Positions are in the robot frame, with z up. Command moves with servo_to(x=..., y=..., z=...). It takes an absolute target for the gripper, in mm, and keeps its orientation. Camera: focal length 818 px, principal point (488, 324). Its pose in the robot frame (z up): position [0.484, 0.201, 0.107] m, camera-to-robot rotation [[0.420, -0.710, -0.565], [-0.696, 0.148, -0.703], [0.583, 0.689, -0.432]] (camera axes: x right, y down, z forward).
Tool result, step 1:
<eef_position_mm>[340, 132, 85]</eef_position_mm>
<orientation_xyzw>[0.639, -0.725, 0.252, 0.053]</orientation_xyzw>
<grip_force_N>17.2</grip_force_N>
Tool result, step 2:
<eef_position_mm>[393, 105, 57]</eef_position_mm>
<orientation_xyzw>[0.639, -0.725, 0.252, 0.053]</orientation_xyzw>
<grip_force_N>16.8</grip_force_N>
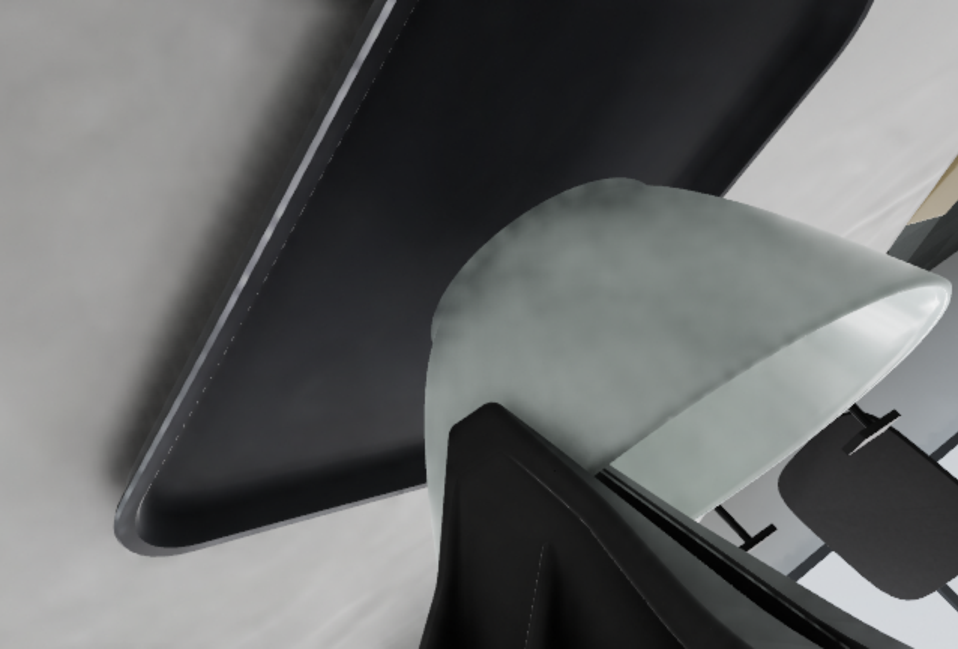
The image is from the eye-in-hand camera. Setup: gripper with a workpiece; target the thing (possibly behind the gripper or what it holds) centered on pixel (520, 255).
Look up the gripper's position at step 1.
[340, 132, 85]

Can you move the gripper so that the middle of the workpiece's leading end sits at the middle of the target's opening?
servo_to(x=388, y=100, z=44)
